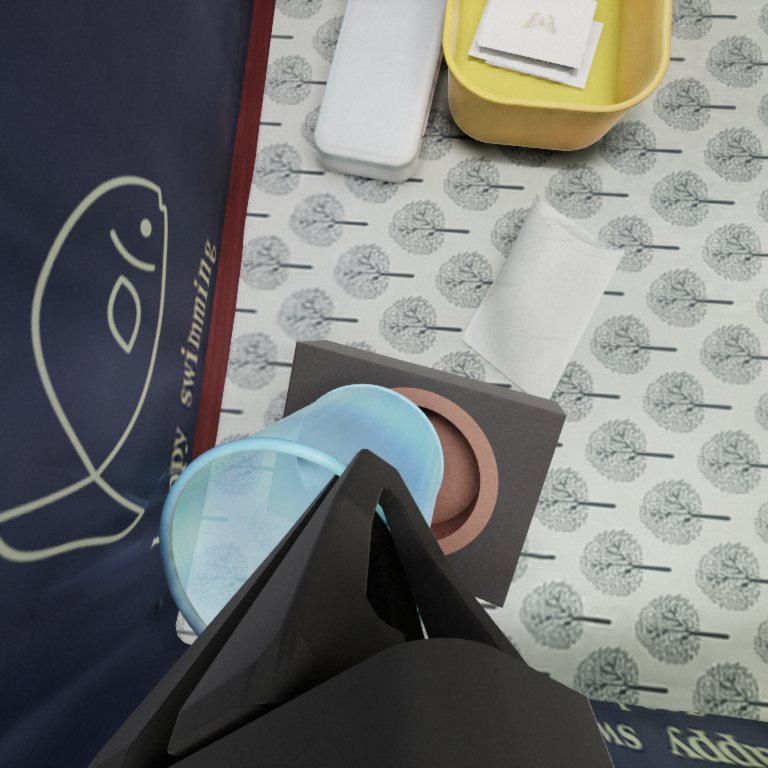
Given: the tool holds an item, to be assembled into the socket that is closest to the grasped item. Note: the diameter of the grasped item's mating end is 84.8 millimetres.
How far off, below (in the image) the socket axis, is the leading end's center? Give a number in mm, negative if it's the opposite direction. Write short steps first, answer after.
Leading end at [366, 458], socket at [406, 475]
Gap along the axis ≈ 24.1 mm
Pushed straight in, it lands at [380, 446]
Its miss has a component of 25.9 px up in the image
Scale that way ≈ 1.59 px/mm
Offset = 25.9 / 1.59 = 16.3 mm
Answer: -16.3

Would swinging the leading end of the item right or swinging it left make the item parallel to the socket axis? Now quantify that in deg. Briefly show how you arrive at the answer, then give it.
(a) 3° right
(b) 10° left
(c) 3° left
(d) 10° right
Leading end at [366, 458]
10 mm back along its center line: [361, 465]
If it were straight, that would be at [360, 464]
The difference has a component of 1.1 px right
At about 1.78 px/mm, that's 1.1 / 1.78 = 0.6 mm
Its tail end leans asin(0.6 / 10) = 3° that way, so its leading end points left
Answer: a

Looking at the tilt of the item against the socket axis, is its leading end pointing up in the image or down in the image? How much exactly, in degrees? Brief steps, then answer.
Leading end at [366, 458]
10 mm back along its center line: [361, 465]
If it were straight, that would be at [360, 464]
The difference has a component of 1.2 px down in the image
At about 1.82 px/mm, that's 1.2 / 1.82 = 0.7 mm
Its tail end leans asin(0.7 / 10) = 4° that way, so its leading end points up in the image
Answer: up, 4°

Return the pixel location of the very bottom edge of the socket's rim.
[405, 542]

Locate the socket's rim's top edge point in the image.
[406, 404]

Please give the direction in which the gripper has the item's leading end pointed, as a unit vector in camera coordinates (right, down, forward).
[0.24, -0.20, 0.95]

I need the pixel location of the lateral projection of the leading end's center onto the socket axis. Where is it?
[395, 490]
